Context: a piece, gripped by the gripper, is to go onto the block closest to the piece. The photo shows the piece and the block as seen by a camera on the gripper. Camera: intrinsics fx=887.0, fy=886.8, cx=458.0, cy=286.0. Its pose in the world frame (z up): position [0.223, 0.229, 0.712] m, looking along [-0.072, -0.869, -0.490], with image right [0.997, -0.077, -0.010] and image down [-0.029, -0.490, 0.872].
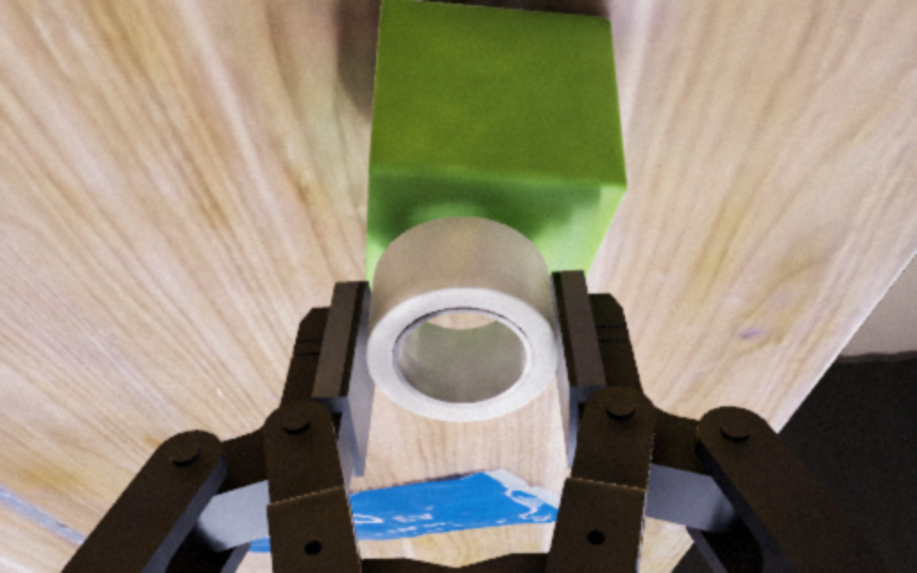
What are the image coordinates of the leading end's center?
[461, 286]
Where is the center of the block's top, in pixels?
[483, 248]
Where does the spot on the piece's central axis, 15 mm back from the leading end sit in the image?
[462, 332]
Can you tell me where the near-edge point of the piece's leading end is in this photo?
[460, 214]
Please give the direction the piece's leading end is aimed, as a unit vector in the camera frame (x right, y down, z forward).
[-0.01, -0.66, 0.75]
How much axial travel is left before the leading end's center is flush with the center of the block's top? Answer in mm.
12 mm
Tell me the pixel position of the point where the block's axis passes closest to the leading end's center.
[484, 292]
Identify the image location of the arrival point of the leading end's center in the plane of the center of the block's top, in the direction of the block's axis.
[461, 241]
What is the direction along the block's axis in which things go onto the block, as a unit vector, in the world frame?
[0.00, 0.00, -1.00]
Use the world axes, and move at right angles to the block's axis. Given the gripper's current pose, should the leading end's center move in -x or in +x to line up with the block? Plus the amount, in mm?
5 mm +x
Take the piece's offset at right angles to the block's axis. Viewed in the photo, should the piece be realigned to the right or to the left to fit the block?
Right
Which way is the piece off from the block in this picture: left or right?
left
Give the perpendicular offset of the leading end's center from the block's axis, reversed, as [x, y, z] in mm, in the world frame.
[4.9, -3.0, 0.0]
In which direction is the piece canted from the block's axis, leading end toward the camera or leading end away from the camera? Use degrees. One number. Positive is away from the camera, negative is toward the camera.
+19.6
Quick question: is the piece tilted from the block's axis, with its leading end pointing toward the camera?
no
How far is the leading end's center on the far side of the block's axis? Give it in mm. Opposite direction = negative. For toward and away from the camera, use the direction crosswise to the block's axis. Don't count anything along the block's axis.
-3
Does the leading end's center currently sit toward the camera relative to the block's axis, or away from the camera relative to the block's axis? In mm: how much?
3 mm toward
